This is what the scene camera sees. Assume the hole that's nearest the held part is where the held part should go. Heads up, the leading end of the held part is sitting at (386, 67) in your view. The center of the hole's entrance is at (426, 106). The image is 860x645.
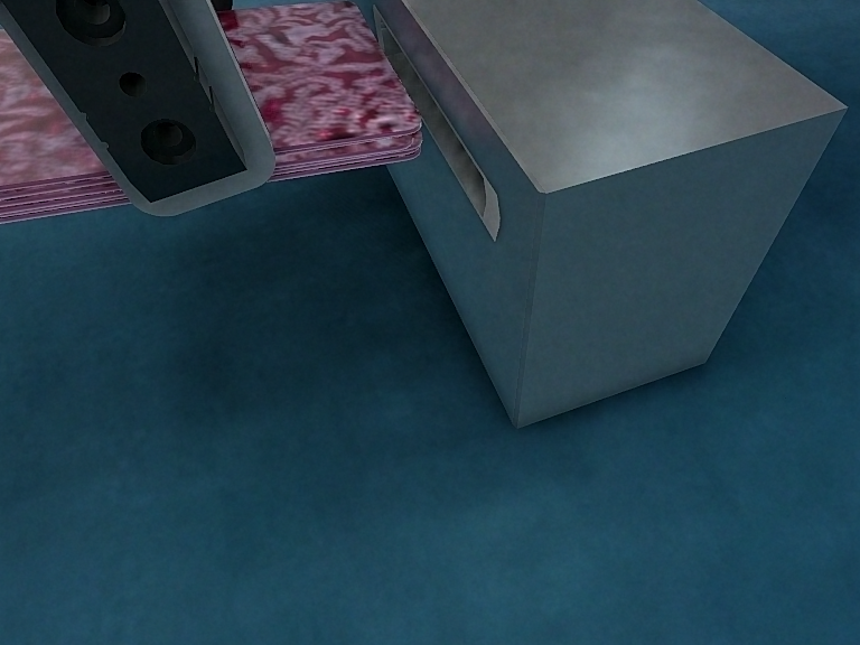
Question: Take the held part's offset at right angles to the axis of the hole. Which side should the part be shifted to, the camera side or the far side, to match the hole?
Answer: The camera side, 7 mm.
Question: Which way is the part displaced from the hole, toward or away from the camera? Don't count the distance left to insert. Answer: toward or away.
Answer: away
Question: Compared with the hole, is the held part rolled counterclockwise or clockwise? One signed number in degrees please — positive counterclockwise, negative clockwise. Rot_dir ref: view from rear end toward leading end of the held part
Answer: 2.4
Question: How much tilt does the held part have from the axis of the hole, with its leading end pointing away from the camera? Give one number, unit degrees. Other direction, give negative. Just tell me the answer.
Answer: 2.1
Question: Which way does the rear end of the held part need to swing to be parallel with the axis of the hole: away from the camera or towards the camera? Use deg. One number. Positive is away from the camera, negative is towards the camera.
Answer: 2.1
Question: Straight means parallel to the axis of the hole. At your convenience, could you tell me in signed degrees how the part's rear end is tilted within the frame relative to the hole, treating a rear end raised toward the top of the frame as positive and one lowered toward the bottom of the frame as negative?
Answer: +5.9°
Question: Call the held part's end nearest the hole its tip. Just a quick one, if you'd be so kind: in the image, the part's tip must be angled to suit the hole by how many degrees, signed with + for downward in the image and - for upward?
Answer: -5.9°
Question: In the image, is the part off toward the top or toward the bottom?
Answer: Top
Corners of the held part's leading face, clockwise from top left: (353, 0), (428, 123), (427, 153), (355, 27)
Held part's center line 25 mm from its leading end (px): (260, 82)
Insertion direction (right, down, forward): [0.94, -0.29, 0.16]
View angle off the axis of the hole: 76.0°
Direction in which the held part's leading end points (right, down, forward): [0.95, -0.21, 0.23]
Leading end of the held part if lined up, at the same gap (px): (403, 112)
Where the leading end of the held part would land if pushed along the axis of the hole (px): (408, 62)
